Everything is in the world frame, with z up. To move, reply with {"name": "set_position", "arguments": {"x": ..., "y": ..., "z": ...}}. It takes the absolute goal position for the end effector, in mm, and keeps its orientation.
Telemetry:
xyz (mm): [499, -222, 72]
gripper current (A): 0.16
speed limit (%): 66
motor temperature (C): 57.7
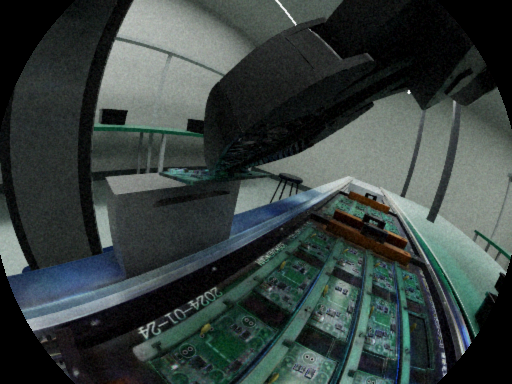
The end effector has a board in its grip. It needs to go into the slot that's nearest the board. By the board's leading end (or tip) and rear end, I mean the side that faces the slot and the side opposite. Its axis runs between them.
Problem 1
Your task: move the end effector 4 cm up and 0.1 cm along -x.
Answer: {"name": "set_position", "arguments": {"x": 498, "y": -222, "z": 112}}
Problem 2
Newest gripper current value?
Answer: 0.16 A
